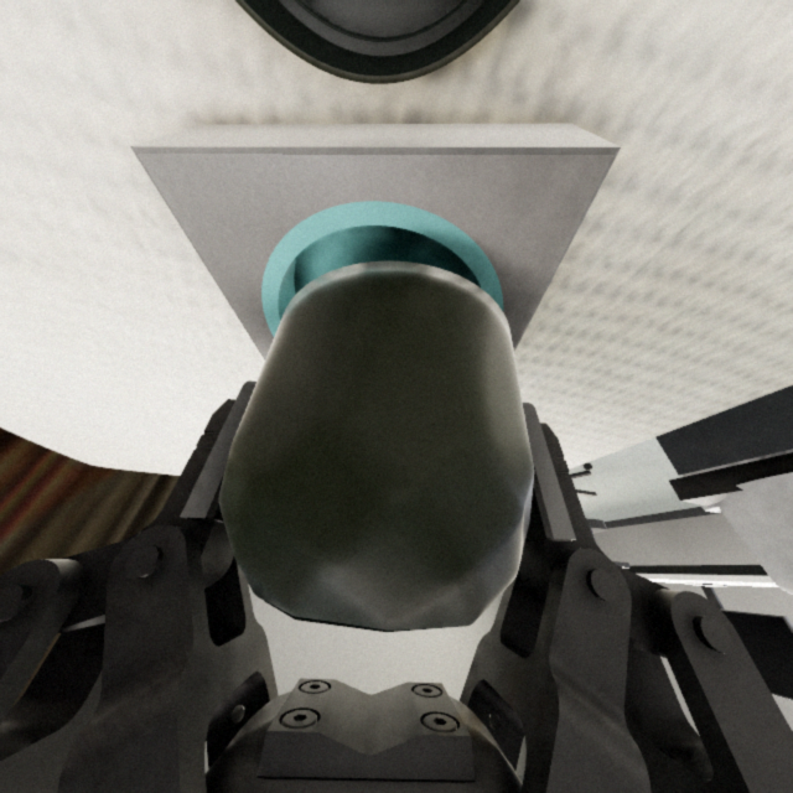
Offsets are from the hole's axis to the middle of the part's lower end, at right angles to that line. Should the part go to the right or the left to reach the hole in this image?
The left
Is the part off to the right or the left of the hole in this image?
The right
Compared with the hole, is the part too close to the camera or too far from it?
Too close
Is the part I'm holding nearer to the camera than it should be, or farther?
It's nearer than it should be.
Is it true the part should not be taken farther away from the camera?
No
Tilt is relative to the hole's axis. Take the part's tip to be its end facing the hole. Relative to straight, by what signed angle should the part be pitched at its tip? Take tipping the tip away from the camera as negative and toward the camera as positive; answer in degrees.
-5°
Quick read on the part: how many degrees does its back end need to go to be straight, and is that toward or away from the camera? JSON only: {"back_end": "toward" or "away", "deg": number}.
{"back_end": "toward", "deg": 5}
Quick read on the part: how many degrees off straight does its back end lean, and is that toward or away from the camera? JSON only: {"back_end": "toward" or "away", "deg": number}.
{"back_end": "away", "deg": 5}
